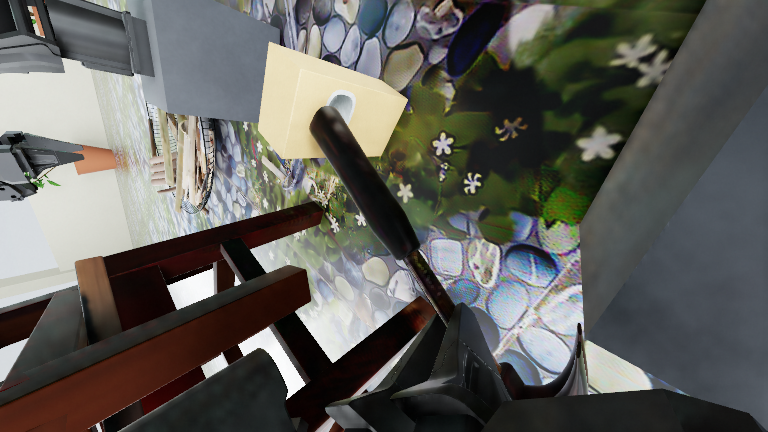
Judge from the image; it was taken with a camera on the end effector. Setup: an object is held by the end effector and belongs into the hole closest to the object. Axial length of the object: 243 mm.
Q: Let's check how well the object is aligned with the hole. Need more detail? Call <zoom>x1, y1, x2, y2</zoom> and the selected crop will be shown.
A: <zoom>200, 30, 400, 230</zoom>
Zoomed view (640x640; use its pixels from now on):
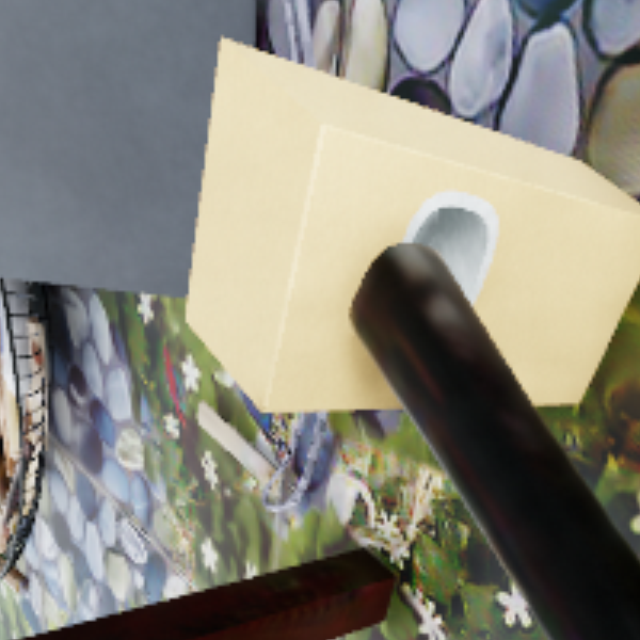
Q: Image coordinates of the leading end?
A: (393, 287)
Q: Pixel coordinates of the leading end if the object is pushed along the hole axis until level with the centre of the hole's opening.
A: (386, 280)
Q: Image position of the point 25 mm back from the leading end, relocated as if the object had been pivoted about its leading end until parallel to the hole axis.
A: (450, 341)
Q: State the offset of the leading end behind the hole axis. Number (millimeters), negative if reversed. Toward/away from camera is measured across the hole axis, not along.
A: -12
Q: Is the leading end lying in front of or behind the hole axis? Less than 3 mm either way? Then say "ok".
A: in front
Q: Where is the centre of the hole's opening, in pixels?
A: (443, 268)
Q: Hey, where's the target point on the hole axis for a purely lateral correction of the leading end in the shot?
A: (451, 274)
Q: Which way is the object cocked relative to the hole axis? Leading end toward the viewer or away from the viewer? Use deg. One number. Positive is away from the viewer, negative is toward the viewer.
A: -3.6
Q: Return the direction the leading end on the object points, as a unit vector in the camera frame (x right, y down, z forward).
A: [-0.52, -0.81, 0.27]
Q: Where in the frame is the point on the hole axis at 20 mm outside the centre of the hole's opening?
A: (488, 308)
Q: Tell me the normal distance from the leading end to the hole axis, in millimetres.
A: 18
